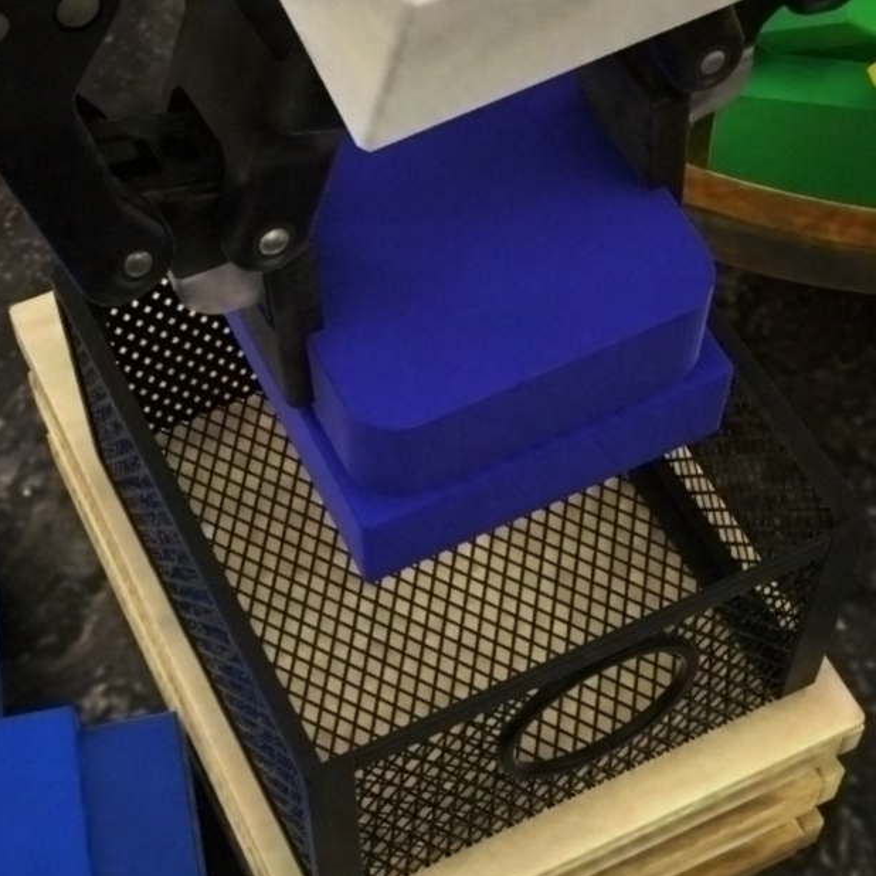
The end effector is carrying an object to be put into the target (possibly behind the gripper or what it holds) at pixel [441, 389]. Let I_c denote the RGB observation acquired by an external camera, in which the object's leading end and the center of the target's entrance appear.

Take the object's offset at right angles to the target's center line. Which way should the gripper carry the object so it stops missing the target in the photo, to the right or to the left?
It should carry it to the left.

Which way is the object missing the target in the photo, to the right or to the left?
It's missing it to the right.

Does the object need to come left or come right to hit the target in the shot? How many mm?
Left, 2.7 mm

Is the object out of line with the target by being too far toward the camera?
No

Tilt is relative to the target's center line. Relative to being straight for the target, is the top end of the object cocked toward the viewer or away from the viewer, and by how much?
Toward the viewer, 4°
